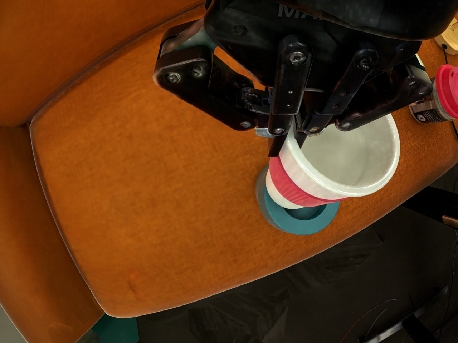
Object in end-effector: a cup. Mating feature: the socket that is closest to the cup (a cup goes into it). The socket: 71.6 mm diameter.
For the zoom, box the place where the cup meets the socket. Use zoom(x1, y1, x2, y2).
zoom(230, 100, 440, 310)
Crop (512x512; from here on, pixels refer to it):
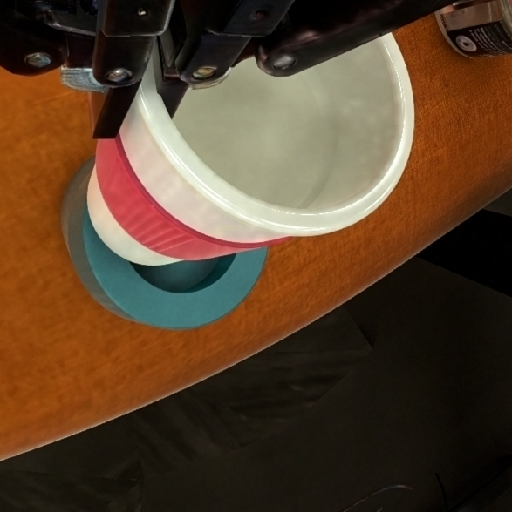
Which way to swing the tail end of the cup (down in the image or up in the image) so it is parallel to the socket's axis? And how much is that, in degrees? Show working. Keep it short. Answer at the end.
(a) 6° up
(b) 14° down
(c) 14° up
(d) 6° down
Leading end at [151, 200]
50 mm back along its center line: [178, 174]
If it were straight, that would be at [187, 185]
The difference has a component of 12.8 px up in the image
At about 2.27 px/mm, that's 12.8 / 2.27 = 5.6 mm
Its tail end leans asin(5.6 / 50) = 6° that way, so its leading end points down in the image
Answer: d
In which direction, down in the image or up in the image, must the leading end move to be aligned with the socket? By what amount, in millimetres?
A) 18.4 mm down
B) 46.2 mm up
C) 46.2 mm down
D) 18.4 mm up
A
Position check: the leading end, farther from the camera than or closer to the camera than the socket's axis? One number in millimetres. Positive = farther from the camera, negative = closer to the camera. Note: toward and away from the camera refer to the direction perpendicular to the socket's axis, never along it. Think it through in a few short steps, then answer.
Leading end at [151, 200], socket at [182, 226]
Gap along the axis ≈ 6.6 mm
Pushed straight in, it lands at [147, 202]
Its miss has a component of 26.2 px closer to the camera
Scale that way ≈ 1.73 px/mm
Offset = 26.2 / 1.73 = 15.1 mm
Answer: -15.1
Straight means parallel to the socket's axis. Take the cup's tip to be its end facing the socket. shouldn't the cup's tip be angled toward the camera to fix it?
yes
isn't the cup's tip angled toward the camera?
no
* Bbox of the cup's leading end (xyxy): [87, 138, 212, 265]
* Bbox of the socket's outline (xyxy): [119, 161, 240, 293]
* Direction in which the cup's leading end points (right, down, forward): [0.01, 0.27, 0.96]
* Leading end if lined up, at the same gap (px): [187, 225]
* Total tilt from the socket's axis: 7°
